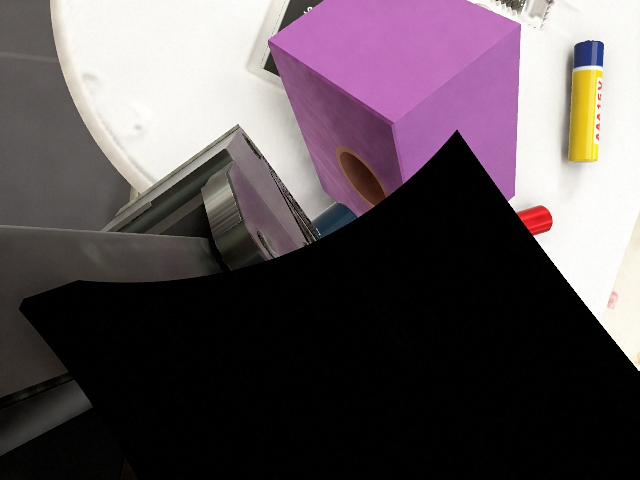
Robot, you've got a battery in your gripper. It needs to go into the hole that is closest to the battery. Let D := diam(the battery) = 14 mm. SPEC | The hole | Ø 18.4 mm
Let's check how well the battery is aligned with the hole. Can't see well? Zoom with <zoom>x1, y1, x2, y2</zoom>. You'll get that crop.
<zoom>290, 130, 450, 290</zoom>
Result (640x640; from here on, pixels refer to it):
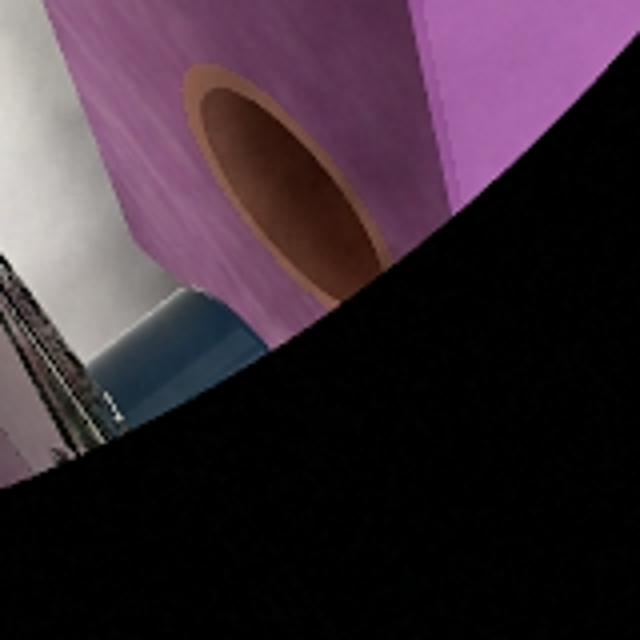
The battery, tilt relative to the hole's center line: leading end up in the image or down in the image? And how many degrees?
1° down
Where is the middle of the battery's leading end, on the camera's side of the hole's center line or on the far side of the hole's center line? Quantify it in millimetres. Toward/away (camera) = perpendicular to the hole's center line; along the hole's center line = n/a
1.2 mm to the far side
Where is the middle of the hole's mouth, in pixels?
(291, 201)
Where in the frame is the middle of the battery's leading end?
(253, 365)
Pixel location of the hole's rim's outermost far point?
(260, 229)
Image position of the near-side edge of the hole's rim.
(326, 169)
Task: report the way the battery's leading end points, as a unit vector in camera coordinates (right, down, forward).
[0.77, -0.60, 0.20]
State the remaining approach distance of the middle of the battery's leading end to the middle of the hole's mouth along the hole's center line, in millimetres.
8.8 mm
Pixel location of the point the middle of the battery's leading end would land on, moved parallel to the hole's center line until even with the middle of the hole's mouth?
(351, 285)
